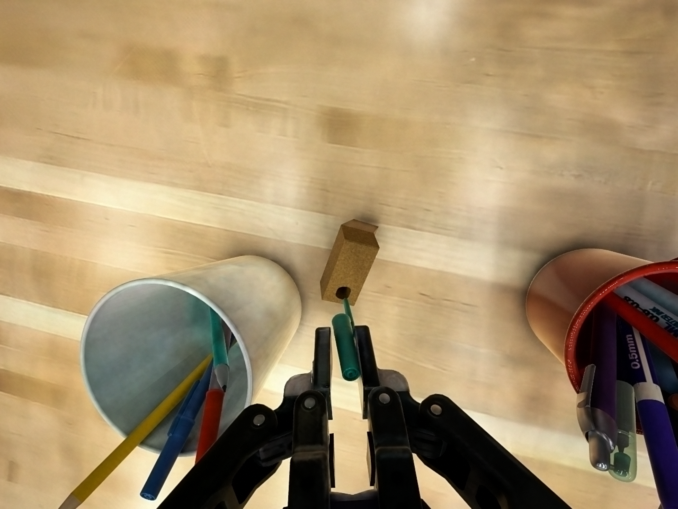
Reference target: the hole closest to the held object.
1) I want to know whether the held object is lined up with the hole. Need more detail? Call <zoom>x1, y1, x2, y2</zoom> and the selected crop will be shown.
<zoom>290, 260, 390, 360</zoom>
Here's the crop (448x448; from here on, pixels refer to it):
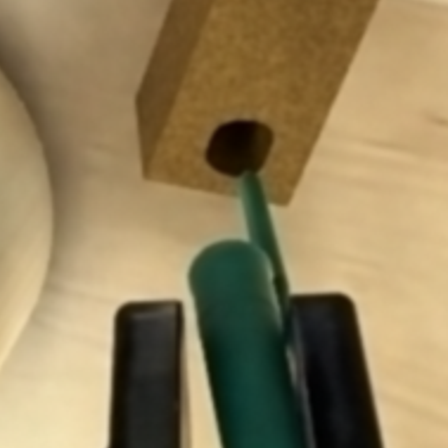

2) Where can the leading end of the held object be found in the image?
(248, 179)

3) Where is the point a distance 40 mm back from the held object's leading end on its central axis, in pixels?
(288, 377)

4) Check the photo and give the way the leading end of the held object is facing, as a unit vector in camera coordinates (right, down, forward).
[-0.09, -0.41, 0.91]

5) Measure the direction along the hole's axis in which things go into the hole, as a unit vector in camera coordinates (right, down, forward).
[-0.11, -0.52, 0.85]

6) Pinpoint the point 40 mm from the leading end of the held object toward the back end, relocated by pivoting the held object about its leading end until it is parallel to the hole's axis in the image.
(293, 410)

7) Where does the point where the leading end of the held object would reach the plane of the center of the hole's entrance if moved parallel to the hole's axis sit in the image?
(237, 125)

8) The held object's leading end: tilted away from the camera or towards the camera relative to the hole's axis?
away

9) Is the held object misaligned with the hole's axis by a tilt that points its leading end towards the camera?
no

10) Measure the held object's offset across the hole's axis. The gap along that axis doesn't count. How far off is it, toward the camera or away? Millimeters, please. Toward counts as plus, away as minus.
+4 mm

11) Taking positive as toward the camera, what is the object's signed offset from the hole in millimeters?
+4 mm
